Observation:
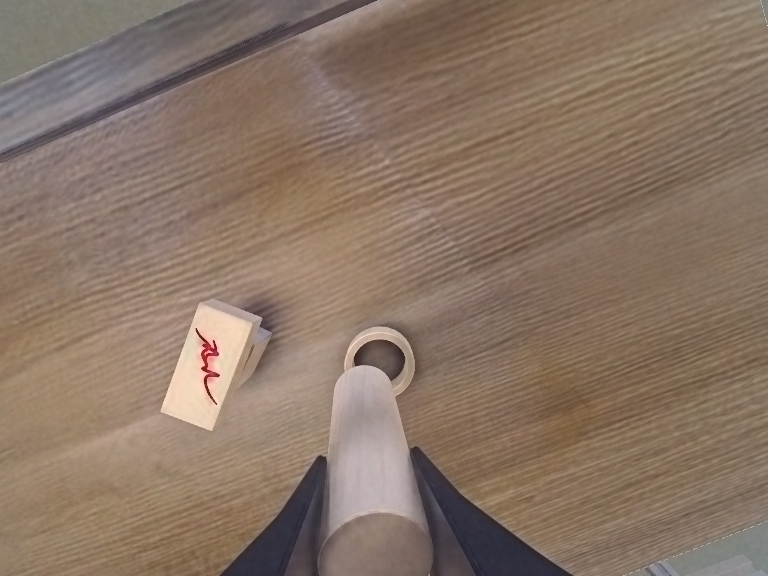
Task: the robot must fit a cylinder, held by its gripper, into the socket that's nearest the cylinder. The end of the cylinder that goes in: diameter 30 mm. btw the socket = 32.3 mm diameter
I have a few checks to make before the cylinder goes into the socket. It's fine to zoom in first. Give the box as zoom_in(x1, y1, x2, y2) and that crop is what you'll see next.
zoom_in(230, 246, 560, 576)
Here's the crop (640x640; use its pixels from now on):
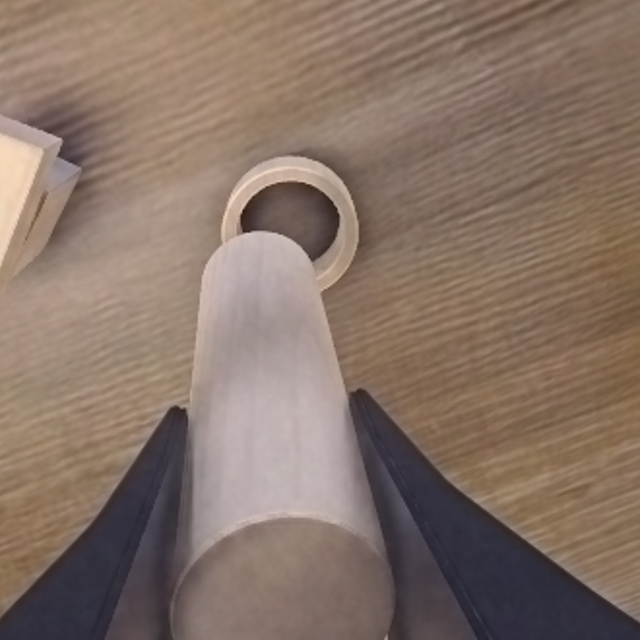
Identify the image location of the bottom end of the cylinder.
(259, 285)
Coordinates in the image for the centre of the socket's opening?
(289, 233)
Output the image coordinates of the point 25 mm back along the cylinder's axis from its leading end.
(262, 337)
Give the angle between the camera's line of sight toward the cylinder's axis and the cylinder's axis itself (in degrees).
27
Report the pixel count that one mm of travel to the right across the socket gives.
3.3
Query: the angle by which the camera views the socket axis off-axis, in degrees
19
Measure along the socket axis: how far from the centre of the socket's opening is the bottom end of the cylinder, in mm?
30.2 mm
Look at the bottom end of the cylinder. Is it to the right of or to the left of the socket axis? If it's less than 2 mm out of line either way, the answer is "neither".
Left
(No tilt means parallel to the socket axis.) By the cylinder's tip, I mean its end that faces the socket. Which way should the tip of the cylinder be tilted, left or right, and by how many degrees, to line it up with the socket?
Right, 5 degrees
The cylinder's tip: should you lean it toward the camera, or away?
away
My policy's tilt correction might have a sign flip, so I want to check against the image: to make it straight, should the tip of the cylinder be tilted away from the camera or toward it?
The tip should be tilted away from the camera.
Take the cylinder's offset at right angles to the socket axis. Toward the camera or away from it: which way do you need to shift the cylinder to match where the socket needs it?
Toward
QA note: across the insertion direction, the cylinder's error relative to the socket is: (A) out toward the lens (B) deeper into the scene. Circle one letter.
B
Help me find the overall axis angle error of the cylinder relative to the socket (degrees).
6
